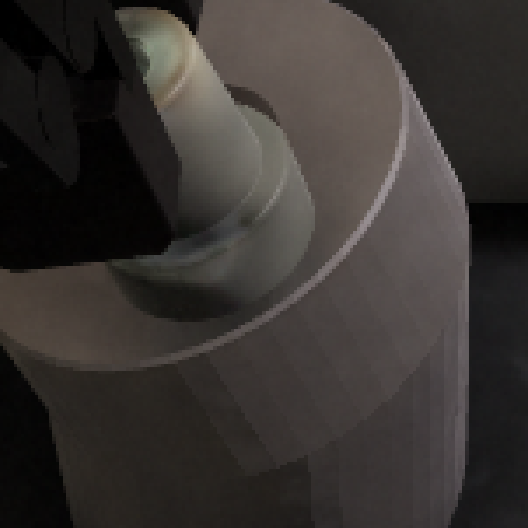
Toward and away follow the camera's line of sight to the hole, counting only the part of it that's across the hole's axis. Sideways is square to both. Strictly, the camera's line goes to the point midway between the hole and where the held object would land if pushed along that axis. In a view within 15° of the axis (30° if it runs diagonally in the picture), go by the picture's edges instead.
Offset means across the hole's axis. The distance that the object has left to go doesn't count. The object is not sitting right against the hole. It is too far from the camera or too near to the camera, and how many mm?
Too near to the camera, by 15.1 mm.

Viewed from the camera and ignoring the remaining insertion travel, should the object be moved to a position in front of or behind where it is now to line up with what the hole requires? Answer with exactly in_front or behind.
behind

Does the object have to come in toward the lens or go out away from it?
out

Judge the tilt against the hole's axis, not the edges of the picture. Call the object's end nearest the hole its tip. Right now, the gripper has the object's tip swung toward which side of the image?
Left
